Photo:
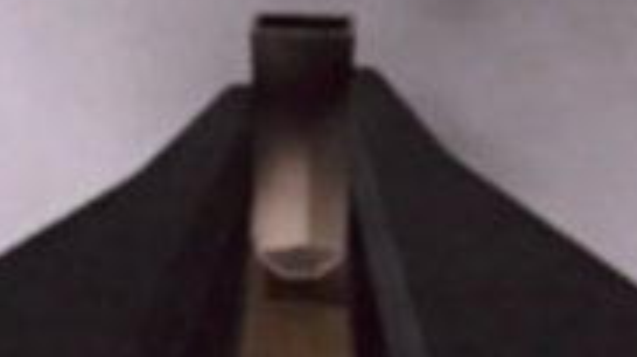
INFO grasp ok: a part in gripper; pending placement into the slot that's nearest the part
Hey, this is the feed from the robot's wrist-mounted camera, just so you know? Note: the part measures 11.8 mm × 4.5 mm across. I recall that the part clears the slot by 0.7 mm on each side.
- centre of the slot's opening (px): [314, 285]
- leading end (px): [300, 265]
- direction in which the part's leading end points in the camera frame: [-0.04, 0.81, 0.59]
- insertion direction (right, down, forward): [-0.19, 0.61, 0.77]
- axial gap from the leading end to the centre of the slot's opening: 5.2 mm
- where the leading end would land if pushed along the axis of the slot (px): [294, 285]
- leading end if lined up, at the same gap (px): [320, 265]
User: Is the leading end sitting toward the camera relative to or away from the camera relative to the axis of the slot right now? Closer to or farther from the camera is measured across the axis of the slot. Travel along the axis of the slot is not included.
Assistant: toward
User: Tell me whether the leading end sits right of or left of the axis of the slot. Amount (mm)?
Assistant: left, 2.5 mm
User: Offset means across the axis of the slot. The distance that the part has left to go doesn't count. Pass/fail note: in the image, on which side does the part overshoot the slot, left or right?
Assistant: Left
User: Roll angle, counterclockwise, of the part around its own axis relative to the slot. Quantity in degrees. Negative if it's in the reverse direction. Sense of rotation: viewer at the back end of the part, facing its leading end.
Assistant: 0
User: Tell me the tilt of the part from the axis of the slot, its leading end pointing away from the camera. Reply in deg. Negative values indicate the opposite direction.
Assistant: -13
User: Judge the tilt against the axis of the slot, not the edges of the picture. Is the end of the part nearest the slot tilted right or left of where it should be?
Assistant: right
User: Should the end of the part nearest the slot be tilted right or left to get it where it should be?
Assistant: left
